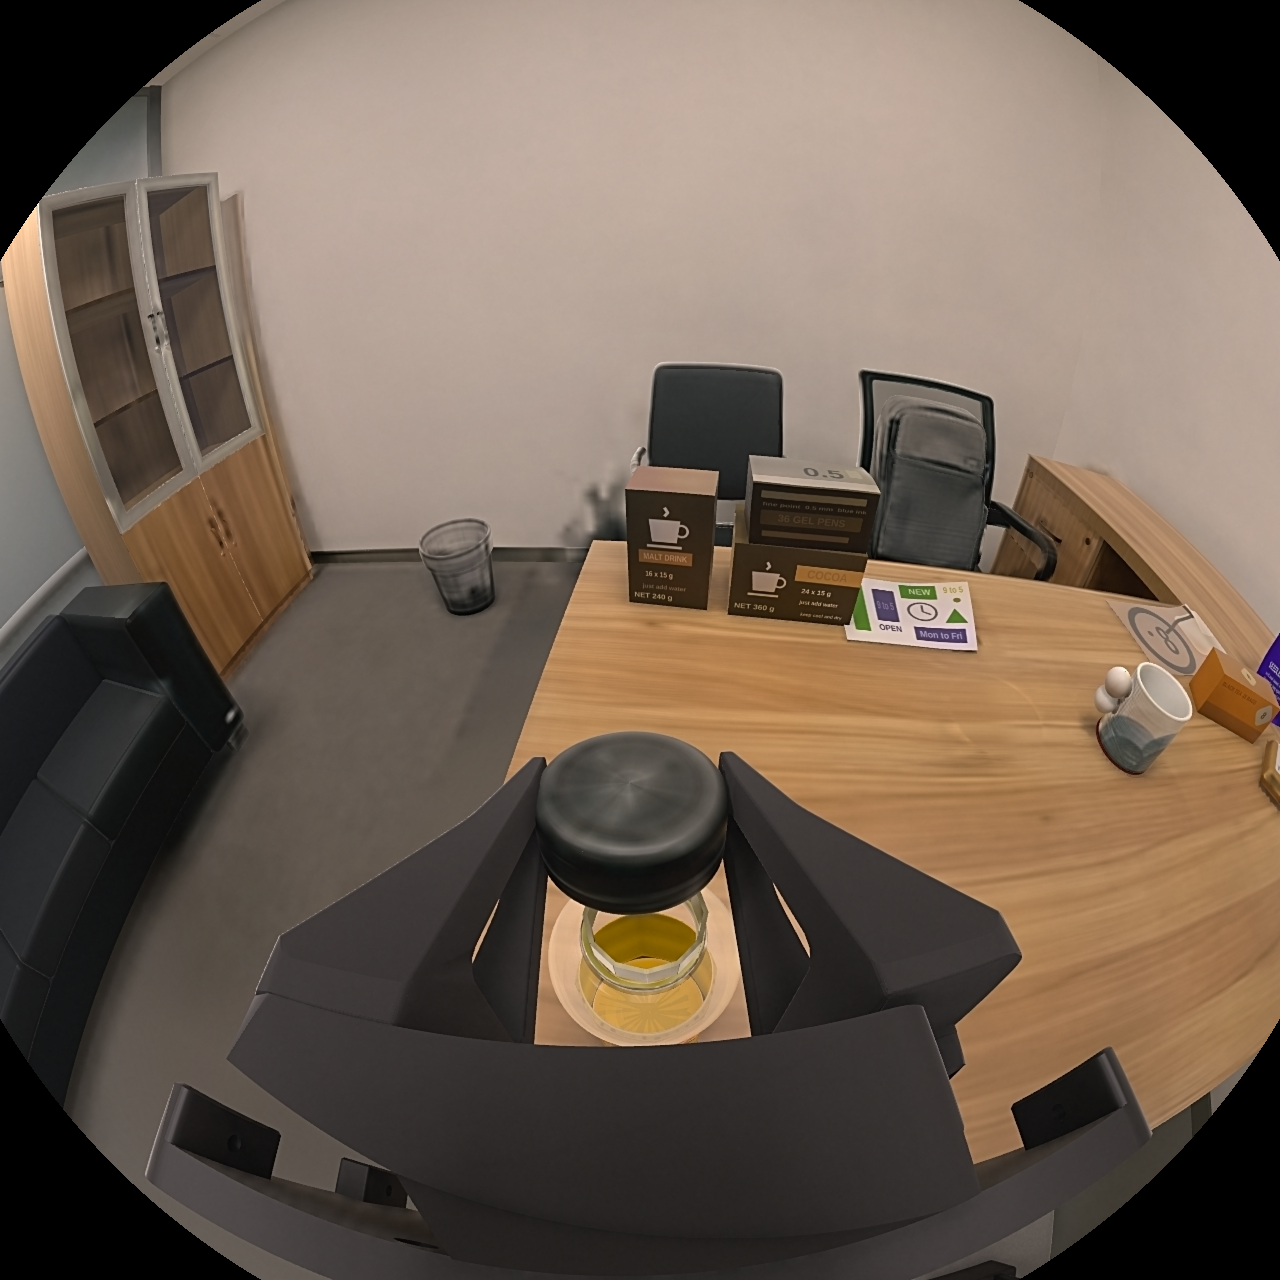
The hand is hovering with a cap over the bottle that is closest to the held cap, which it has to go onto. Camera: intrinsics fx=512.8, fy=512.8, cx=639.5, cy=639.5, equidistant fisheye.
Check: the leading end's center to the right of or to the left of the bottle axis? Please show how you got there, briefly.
Leading end at (632, 840), bottle at (645, 914)
Gap along the axis ≈ 38.7 mm
Pushed straight on, it lands at (636, 898)
Its miss has a component of 8.1 px to the left
Scale that way ≈ 3.49 px/mm
Offset = 8.1 / 3.49 = 2.3 mm
Answer: left
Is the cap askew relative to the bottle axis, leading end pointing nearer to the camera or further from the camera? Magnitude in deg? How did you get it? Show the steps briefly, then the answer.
If it were straight, the cap would be seen about 27° from end-on
It's seen about 41° from end-on
Its rear end leans 41 - 27 = 14° further from the camera, so its leading end points nearer to the camera
Answer: nearer, 14°
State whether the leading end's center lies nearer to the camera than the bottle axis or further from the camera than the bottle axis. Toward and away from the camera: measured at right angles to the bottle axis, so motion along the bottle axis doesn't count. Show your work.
Leading end at (632, 840), bottle at (645, 914)
Gap along the axis ≈ 38.7 mm
Pushed straight on, it lands at (636, 898)
Its miss has a component of 17.1 px further from the camera
Scale that way ≈ 3.15 px/mm
Offset = 17.1 / 3.15 = 5.4 mm
Answer: further
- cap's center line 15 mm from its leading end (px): (629, 793)
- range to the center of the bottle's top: 15.3 cm
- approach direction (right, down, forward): [0.02, 0.75, 0.66]
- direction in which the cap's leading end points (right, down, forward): [0.02, 0.89, 0.45]
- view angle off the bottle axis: 18°
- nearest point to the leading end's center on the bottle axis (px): (643, 861)
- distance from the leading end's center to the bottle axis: 5.9 mm
